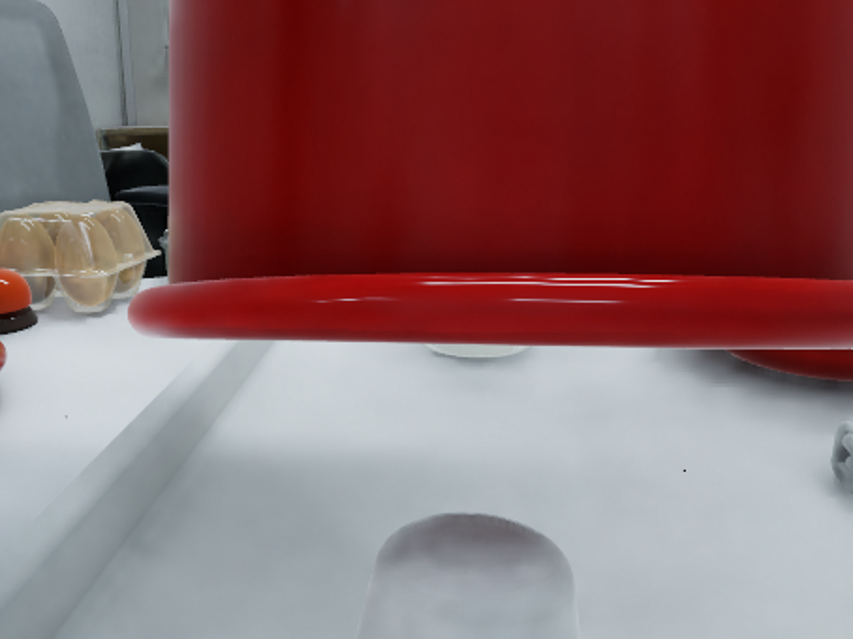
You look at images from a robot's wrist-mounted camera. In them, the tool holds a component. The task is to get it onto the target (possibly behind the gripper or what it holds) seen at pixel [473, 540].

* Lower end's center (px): (488, 339)
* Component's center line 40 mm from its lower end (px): (503, 8)
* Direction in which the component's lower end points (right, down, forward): [-0.01, 0.99, 0.15]
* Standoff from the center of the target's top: 30.7 mm
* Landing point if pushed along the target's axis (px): (474, 551)
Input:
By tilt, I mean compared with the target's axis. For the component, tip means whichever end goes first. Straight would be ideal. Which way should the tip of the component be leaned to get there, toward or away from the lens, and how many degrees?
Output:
Away from the lens, 13°
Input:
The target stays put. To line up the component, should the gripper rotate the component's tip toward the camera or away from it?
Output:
Rotate the tip 13° away from the camera.
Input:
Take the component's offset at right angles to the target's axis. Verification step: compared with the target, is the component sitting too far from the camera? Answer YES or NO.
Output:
NO
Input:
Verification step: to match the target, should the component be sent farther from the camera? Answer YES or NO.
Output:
YES
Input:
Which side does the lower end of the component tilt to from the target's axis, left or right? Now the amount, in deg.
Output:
Right, 1°
